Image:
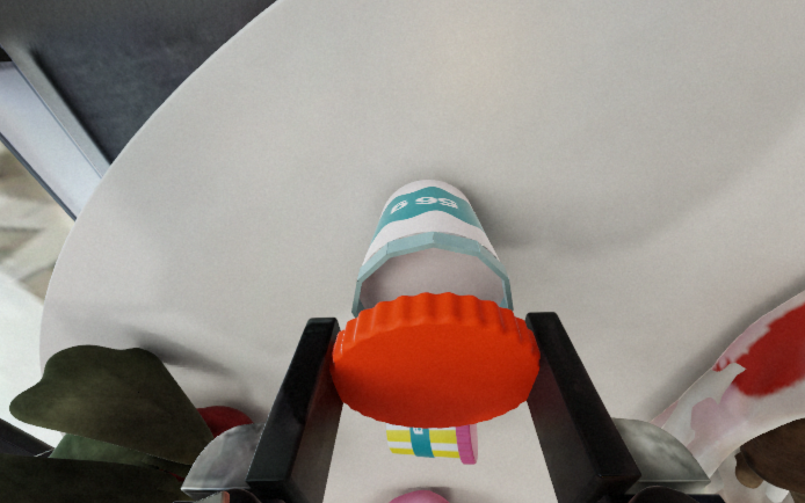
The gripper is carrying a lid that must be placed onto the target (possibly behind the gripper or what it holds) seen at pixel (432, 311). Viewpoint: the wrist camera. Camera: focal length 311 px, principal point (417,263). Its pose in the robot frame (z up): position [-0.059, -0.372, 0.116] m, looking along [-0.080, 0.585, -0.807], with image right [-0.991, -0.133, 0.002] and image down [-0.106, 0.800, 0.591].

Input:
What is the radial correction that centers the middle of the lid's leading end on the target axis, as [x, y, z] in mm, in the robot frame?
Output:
[0.8, -5.2, 0.0]
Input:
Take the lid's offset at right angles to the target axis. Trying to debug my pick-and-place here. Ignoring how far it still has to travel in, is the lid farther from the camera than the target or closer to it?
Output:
Farther
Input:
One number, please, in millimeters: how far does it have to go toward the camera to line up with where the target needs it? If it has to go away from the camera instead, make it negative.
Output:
+5.3 mm
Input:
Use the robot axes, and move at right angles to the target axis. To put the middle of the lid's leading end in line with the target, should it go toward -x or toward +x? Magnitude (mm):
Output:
0.8 mm +x
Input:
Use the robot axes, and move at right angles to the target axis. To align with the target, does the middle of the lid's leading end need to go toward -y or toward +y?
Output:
-y
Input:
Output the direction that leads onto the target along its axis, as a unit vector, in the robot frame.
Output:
[0.00, 0.00, -1.00]
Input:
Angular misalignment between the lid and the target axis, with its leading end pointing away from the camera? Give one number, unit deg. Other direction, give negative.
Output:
-4.7
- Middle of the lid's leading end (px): (433,358)
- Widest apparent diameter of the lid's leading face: 201 px
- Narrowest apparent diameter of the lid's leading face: 113 px
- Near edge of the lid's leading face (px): (429,289)
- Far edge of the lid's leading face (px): (436,403)
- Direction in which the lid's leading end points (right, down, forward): [0.00, -0.66, 0.76]
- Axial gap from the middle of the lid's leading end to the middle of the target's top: 12.1 mm
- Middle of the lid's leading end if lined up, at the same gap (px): (434,345)
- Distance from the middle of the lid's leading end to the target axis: 5.3 mm
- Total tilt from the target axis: 4.7 degrees
